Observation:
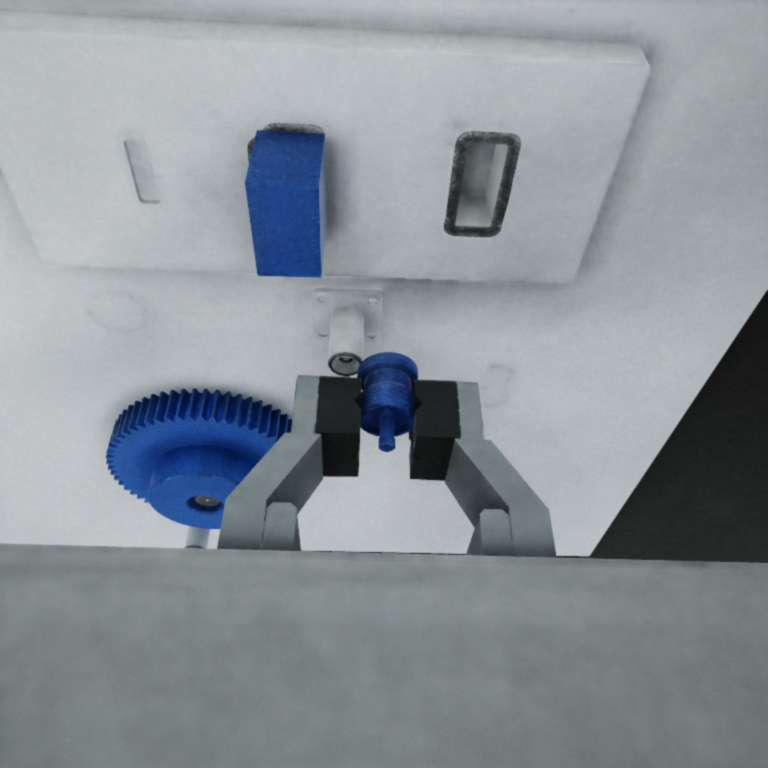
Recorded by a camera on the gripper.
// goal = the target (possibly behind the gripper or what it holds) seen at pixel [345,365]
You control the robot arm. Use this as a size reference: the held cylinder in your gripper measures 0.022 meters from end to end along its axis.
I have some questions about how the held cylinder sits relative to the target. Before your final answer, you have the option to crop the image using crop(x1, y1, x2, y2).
crop(300, 310, 510, 520)
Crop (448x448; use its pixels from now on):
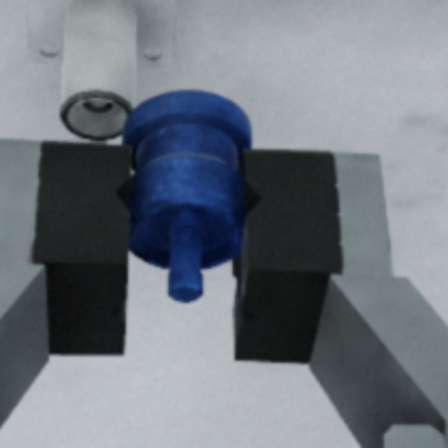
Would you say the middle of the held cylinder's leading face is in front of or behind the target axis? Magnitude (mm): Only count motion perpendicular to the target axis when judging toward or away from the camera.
1.2 mm behind
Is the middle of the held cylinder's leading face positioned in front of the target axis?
No
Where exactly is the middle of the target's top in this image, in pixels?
(97, 118)
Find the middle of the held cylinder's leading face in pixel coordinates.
(186, 128)
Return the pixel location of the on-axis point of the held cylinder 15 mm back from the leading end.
(186, 238)
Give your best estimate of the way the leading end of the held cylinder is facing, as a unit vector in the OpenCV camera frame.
[0.00, -0.79, 0.62]
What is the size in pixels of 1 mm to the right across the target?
9.0
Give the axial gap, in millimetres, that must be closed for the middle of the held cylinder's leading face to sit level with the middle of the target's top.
0.1 mm
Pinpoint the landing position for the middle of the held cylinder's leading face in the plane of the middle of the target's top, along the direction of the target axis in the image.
(186, 127)
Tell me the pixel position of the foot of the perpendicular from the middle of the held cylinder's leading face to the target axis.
(97, 119)
